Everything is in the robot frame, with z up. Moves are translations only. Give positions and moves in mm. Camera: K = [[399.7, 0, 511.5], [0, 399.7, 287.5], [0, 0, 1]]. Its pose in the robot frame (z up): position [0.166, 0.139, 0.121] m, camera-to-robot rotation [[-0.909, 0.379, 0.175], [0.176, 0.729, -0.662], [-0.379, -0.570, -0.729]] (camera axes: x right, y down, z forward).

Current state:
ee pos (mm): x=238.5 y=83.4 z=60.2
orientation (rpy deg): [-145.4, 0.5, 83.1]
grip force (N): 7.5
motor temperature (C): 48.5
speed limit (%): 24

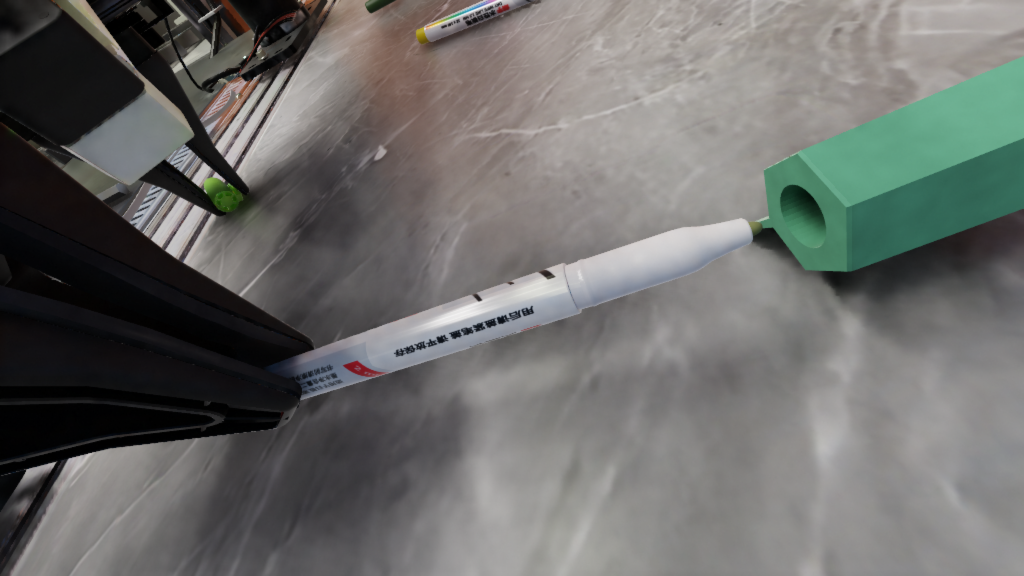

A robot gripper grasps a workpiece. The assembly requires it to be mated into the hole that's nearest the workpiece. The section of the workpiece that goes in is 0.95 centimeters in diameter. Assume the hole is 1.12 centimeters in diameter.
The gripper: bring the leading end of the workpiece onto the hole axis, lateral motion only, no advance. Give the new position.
x=238.5 y=82.8 z=57.6
